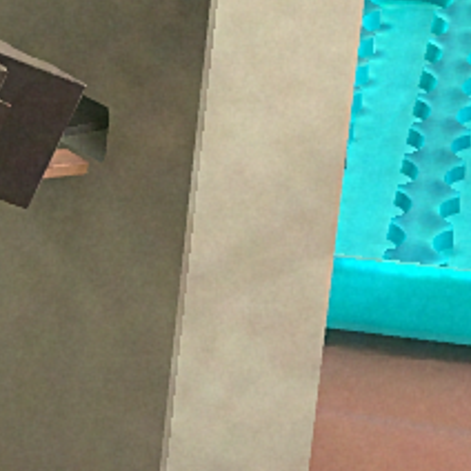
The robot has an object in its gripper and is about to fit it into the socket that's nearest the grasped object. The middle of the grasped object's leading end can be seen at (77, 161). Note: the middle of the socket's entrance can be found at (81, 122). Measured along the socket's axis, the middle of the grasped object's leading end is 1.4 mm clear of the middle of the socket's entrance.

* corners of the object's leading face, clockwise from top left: (66, 148), (90, 161), (87, 174), (64, 160)
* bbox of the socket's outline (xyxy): [53, 81, 110, 164]
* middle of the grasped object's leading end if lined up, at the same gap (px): (71, 124)
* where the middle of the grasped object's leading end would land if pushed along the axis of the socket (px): (86, 159)

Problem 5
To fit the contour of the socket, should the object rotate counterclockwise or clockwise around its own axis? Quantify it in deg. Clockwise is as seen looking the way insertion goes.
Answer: counterclockwise, 2°

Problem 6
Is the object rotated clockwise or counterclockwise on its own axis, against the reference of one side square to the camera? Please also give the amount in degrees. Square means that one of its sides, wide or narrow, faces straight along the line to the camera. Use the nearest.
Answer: clockwise, 25°
